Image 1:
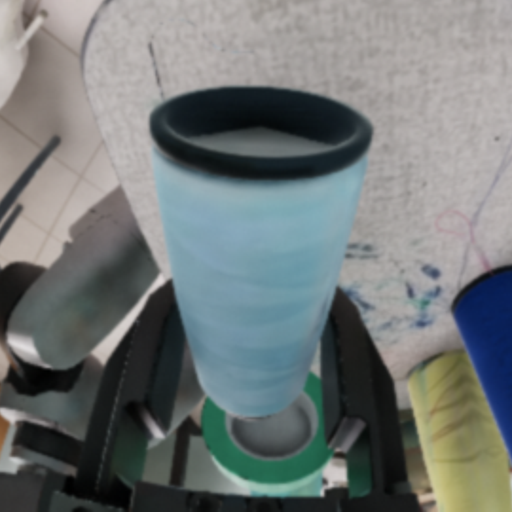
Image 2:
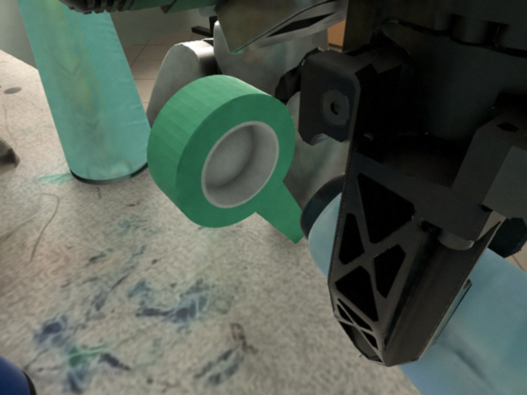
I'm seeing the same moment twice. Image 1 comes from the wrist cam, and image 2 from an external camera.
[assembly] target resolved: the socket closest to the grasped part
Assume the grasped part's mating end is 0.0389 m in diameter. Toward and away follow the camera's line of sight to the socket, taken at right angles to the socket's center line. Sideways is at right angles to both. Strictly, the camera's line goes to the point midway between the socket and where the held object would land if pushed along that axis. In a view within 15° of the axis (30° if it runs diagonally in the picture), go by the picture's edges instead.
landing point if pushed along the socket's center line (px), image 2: (255,153)
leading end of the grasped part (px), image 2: (325,201)
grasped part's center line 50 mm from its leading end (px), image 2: (438,302)
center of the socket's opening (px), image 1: (271,418)
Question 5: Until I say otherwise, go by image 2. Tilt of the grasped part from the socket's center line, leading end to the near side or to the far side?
near side
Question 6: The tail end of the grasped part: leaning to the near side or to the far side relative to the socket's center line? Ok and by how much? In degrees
far side, 5.7°
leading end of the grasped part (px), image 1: (251,390)
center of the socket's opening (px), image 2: (242,166)
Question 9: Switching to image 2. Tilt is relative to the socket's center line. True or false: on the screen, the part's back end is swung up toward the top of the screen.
False
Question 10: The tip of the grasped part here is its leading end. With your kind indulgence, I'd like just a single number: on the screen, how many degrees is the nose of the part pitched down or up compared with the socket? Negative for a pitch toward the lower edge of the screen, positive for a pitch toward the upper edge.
+6.9°
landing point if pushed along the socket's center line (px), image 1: (254,425)
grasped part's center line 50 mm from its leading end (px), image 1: (253,300)
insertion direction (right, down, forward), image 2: [-0.64, -0.50, 0.58]
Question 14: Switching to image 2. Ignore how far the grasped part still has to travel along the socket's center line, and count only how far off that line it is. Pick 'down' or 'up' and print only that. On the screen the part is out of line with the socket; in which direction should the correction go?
down
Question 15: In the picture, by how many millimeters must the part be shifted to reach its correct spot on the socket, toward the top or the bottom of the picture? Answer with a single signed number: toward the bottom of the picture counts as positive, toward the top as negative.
+8.2 mm
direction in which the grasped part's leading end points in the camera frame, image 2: [-0.61, -0.62, 0.49]
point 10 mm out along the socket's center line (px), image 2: (256,177)
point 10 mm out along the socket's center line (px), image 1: (271,411)
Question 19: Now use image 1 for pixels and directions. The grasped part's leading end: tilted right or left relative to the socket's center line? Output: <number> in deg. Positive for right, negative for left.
-2.1
